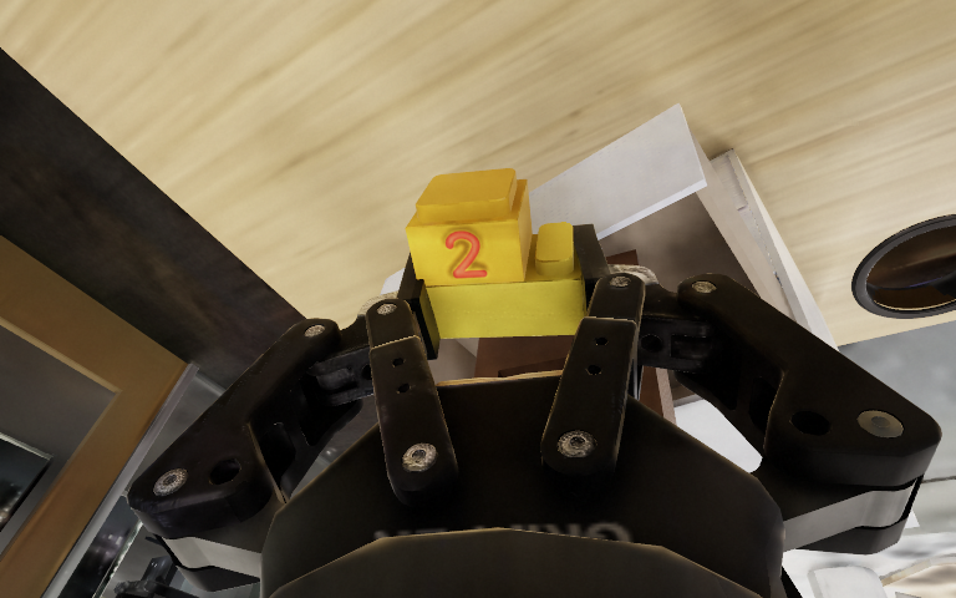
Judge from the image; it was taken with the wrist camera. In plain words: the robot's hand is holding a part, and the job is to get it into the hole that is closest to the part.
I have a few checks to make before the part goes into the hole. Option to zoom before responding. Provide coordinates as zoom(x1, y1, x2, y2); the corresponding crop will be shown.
zoom(320, 150, 710, 540)
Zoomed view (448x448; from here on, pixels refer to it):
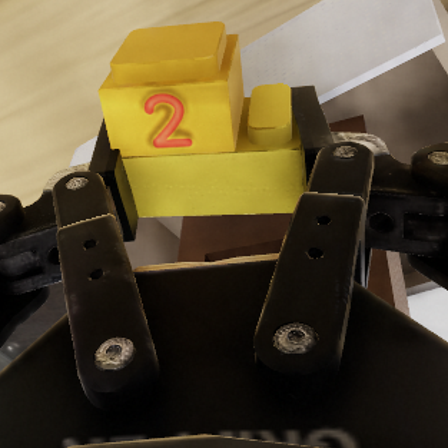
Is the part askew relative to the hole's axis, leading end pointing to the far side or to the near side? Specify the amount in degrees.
near side, 6 deg
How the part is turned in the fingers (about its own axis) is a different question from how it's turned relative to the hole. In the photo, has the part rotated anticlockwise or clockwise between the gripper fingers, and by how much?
It has rotated 7° clockwise between the fingers.
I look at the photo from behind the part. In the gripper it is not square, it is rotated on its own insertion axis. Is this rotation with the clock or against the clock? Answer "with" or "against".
with
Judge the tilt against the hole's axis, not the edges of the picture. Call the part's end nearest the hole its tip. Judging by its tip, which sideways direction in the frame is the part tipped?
Left
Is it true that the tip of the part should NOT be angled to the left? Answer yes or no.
yes
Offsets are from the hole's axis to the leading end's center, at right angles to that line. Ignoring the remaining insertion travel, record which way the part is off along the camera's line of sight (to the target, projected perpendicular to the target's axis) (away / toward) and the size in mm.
Away, 4.8 mm
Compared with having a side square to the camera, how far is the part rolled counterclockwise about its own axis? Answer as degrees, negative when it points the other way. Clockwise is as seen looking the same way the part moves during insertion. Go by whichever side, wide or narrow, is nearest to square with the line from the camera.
-10
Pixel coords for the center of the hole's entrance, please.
[271, 282]
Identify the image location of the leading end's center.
[219, 183]
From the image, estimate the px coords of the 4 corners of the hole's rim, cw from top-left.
[204, 253], [343, 226], [353, 317], [196, 339]
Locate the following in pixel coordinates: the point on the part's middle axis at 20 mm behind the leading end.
[211, 121]
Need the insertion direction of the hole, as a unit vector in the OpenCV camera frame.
[0.41, 0.67, 0.61]
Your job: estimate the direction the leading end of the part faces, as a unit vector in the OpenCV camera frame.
[0.14, 0.85, 0.51]
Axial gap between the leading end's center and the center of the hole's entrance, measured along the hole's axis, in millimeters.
43.5 mm
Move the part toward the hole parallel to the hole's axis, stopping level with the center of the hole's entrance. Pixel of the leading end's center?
[268, 270]
